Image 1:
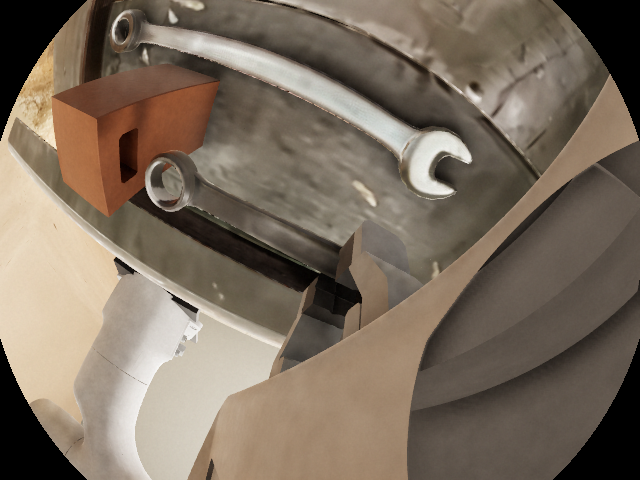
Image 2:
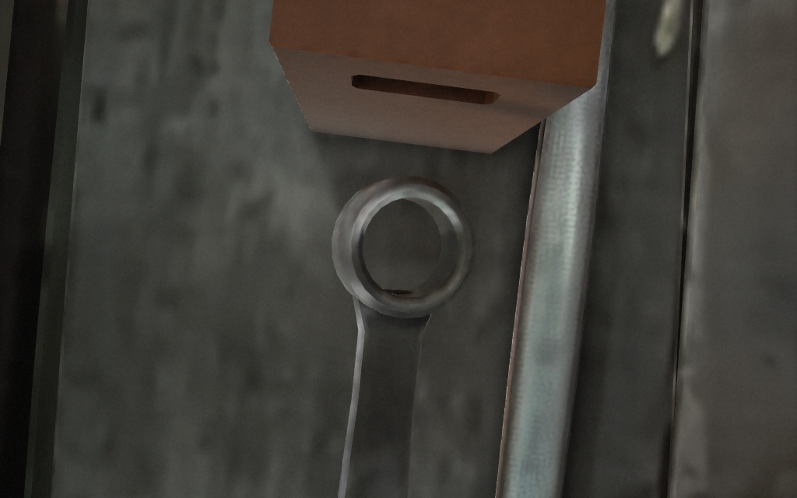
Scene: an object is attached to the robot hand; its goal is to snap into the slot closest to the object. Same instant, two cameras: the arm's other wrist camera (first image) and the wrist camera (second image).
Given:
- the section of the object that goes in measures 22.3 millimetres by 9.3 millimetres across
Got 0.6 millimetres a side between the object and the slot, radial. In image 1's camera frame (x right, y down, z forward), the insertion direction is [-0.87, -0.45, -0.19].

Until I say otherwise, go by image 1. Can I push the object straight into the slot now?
Not yet. Roll the object 15° counterclockwise, as seen from its back end. Then slide it straight in.

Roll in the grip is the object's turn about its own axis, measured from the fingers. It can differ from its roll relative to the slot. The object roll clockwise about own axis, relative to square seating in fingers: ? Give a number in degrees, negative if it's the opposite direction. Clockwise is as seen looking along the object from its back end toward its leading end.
+13

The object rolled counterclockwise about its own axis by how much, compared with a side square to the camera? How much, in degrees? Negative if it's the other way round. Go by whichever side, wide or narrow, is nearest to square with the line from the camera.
+30
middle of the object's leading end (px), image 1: [150, 170]
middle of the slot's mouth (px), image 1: [128, 156]
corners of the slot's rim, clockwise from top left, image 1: [118, 136], [138, 126], [137, 173], [121, 185]
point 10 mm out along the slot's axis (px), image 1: [144, 165]
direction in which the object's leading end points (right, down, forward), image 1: [-0.88, -0.44, -0.19]
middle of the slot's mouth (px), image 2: [424, 90]
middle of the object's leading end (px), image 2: [411, 177]
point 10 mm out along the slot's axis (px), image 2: [417, 152]
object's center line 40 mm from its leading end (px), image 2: [385, 424]
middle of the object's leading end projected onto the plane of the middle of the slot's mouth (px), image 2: [421, 89]
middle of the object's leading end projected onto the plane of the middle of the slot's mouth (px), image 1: [128, 157]

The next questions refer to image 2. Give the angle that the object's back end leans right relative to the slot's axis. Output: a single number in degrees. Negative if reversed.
+1
